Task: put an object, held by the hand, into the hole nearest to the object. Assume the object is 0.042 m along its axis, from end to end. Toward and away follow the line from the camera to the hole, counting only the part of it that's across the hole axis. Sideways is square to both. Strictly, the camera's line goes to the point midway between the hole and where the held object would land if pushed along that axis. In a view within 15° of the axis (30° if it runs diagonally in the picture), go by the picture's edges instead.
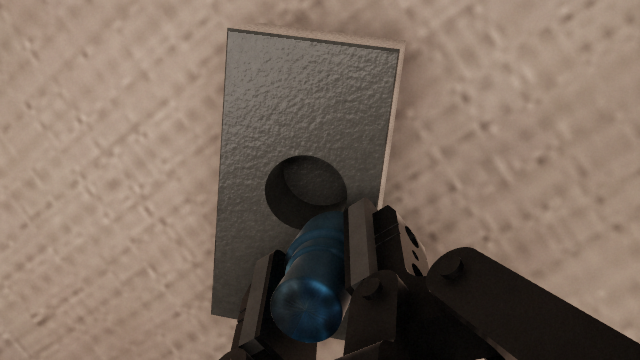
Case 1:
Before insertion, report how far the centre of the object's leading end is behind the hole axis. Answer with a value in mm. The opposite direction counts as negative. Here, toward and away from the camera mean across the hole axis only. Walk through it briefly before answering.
Leading end at (339, 247), hole at (305, 193)
Gap along the axis ≈ 11.5 mm
Pushed straight in, it lands at (344, 233)
Its miss has a component of 17.4 px away from the viewer
Scale that way ≈ 2.93 px/mm
Offset = 17.4 / 2.93 = 5.9 mm
So: +5.9

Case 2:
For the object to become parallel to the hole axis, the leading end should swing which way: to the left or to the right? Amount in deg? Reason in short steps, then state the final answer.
Leading end at (339, 247)
30 mm back along its center line: (319, 290)
If it were straight, that would be at (320, 293)
The difference has a component of 2.6 px to the left
At about 3.95 px/mm, that's 2.6 / 3.95 = 0.7 mm
Its back end leans asin(0.7 / 30) = 1° that way, so its leading end points to the right
So: Left, 1°

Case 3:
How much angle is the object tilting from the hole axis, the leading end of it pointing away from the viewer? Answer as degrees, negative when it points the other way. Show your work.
Leading end at (339, 247)
30 mm back along its center line: (319, 290)
If it were straight, that would be at (320, 293)
The difference has a component of 1.9 px toward the viewer
At about 3.5 px/mm, that's 1.9 / 3.5 = 0.5 mm
Its back end leans asin(0.5 / 30) = 1° that way, so its leading end points away from the viewer
So: +1
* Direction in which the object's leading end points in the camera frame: [0.19, -0.26, 0.95]
